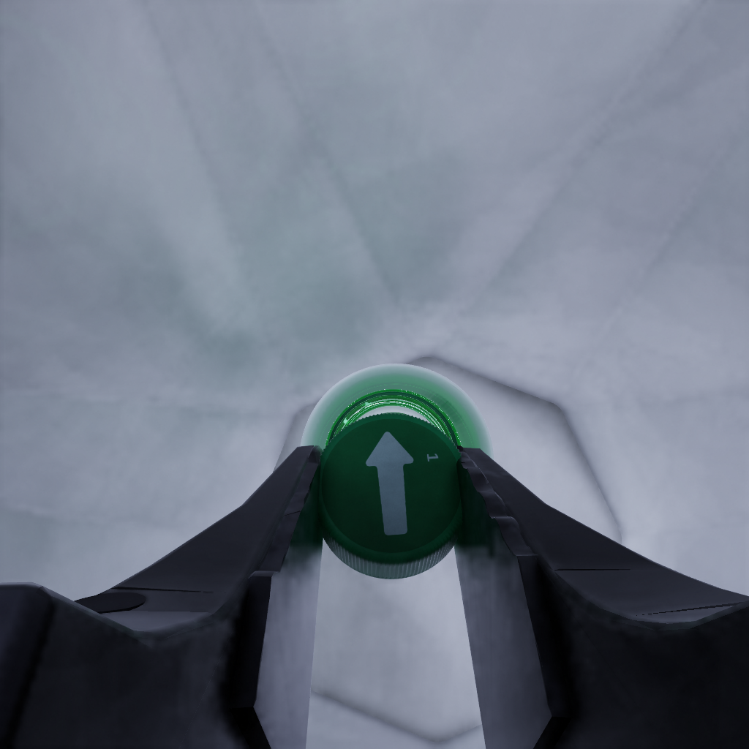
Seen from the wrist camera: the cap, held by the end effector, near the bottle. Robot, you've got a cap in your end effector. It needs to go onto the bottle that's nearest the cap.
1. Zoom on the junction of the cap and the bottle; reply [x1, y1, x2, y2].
[180, 320, 570, 710]
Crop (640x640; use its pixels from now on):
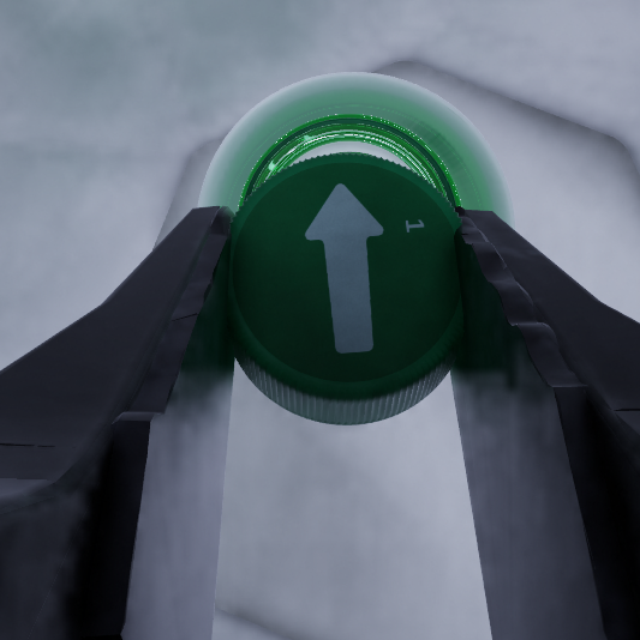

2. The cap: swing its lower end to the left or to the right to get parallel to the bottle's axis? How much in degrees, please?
Right, 2 degrees

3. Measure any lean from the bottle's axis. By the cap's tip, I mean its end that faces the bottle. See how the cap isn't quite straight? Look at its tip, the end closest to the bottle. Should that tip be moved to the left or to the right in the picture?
Right

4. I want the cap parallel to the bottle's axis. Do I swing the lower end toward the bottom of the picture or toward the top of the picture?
Up

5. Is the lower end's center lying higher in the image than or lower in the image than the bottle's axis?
Lower

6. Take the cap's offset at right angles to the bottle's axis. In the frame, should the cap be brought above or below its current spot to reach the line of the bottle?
Above
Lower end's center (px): x=345, y=301
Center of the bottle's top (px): x=348, y=224
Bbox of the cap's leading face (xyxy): [223, 188, 468, 426]
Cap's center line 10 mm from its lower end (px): x=347, y=274
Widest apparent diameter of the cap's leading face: 245 px
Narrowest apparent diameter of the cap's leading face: 236 px
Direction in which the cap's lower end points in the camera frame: [0.00, 0.47, 0.88]
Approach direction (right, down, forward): [0.04, 0.13, 0.99]

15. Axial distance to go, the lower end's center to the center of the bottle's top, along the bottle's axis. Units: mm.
Unclear from nearly end-on: roughly 6 to 22 mm. A side view would settle it.
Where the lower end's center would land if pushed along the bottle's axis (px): x=346, y=298
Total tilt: 20 degrees
